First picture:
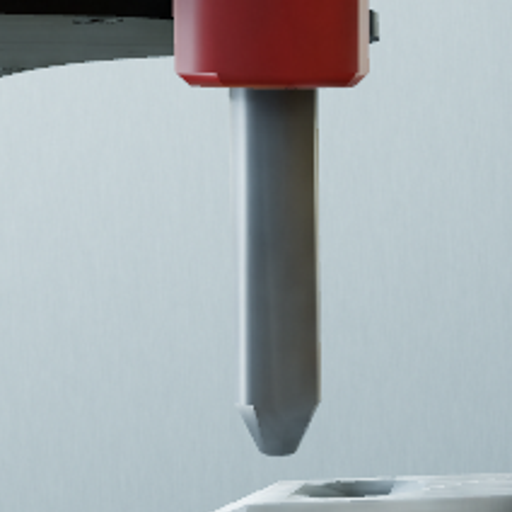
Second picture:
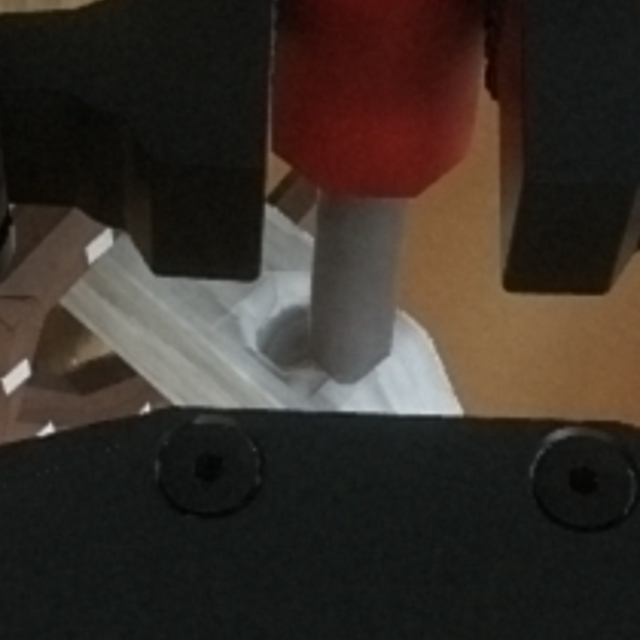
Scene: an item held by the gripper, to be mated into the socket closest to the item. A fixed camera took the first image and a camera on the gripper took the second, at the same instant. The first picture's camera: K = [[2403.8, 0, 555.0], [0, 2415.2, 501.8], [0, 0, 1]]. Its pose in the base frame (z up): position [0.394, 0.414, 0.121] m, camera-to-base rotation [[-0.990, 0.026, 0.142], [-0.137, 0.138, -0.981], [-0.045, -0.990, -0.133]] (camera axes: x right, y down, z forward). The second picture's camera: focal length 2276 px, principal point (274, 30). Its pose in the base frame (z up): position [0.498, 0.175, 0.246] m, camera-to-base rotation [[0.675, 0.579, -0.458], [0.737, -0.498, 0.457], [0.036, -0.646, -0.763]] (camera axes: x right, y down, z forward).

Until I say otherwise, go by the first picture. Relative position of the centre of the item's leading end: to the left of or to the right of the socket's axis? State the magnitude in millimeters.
left, 5.7 mm
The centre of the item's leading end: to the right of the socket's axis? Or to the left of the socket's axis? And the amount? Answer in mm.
left, 5.7 mm
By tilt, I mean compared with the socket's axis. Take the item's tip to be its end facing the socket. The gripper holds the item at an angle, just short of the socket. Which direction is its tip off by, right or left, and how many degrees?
Left, 3 degrees
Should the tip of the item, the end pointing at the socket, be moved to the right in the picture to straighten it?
Yes
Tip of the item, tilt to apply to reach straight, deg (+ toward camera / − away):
4°
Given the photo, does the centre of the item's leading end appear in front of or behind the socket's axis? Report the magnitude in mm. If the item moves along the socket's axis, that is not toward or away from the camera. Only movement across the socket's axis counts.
behind, 3.1 mm
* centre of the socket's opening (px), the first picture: (359, 489)
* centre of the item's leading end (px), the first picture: (278, 454)
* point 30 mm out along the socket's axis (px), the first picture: (336, 69)
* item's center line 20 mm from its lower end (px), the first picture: (274, 180)
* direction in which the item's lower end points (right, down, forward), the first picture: [-0.01, 0.98, 0.19]
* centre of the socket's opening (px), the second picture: (302, 324)
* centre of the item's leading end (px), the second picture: (346, 373)
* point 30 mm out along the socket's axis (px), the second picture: (323, 77)
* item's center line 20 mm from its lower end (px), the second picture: (362, 197)
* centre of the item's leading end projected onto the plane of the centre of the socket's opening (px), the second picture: (344, 390)
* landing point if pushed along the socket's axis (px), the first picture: (280, 488)
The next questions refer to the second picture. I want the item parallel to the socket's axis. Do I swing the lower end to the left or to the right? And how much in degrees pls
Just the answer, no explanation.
left, 1 deg
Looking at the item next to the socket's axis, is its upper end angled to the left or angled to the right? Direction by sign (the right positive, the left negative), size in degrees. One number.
-1
